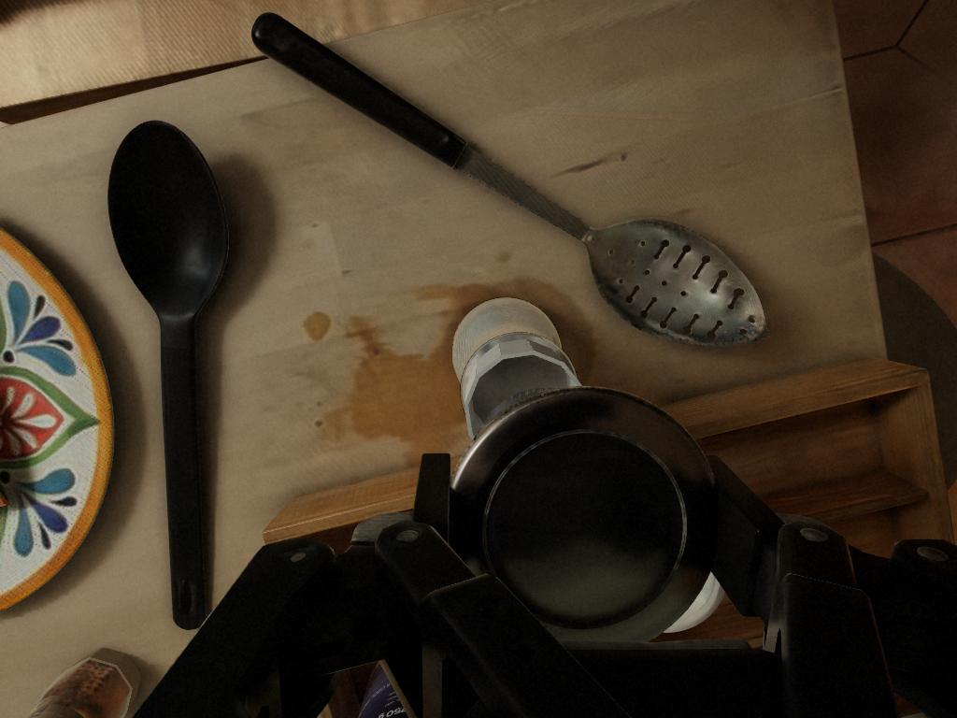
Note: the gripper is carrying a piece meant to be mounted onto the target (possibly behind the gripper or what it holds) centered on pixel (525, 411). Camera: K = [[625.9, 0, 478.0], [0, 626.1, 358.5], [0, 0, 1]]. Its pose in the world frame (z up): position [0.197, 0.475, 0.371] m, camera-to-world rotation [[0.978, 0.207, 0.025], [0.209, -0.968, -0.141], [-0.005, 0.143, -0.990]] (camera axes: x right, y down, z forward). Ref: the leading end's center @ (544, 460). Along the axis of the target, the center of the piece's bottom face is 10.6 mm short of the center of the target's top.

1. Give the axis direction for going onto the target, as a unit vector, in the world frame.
[0.00, 0.00, -1.00]
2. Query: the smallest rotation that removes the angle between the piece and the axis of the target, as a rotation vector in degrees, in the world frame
[3, -2, 0]
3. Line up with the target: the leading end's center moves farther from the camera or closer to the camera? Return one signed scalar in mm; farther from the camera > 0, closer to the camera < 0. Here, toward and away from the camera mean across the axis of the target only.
-15
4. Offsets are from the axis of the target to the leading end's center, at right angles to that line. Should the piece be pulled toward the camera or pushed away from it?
pulled
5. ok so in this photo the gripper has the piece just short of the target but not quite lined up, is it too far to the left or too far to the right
too far to the right
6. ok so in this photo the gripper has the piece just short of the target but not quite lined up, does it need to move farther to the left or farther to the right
farther to the left
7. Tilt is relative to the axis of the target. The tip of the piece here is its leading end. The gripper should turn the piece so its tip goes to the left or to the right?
So the tip goes to the right.
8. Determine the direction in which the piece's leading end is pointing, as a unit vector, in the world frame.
[-0.04, -0.06, -1.00]
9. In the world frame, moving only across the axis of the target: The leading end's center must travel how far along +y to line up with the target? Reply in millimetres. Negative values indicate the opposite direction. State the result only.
12
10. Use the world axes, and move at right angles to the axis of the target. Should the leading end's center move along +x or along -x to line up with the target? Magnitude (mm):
8 mm -x
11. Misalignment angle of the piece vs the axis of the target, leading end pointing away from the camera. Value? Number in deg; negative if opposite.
2
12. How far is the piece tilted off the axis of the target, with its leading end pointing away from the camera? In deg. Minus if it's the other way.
2
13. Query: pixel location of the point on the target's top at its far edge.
(544, 468)
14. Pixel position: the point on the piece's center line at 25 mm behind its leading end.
(557, 482)
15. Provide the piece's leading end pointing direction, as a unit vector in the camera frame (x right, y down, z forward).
[-0.04, -0.10, 0.99]
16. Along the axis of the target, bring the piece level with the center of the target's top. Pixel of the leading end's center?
(541, 450)
